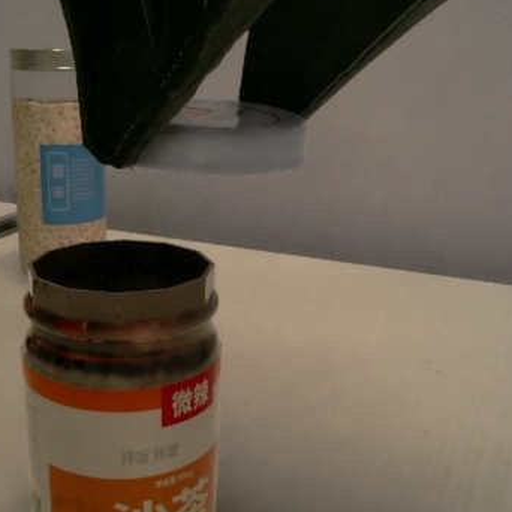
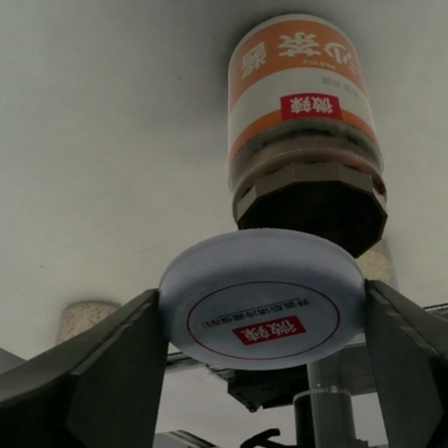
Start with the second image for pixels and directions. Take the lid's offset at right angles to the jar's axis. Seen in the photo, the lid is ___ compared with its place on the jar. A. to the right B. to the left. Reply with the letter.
B

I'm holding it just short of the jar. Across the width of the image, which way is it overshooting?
To the left.

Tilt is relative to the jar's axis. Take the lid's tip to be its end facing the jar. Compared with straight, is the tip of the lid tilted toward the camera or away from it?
The tip is tilted 4.2° away from the camera.

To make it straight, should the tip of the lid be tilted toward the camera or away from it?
The tip should be tilted 4.2° toward the camera.

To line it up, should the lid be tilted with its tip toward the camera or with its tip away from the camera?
Tilt it 4.2° with its tip toward the camera.

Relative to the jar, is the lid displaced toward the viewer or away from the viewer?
Toward the viewer

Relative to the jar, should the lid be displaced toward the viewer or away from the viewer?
Away from the viewer

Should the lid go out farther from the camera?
Yes
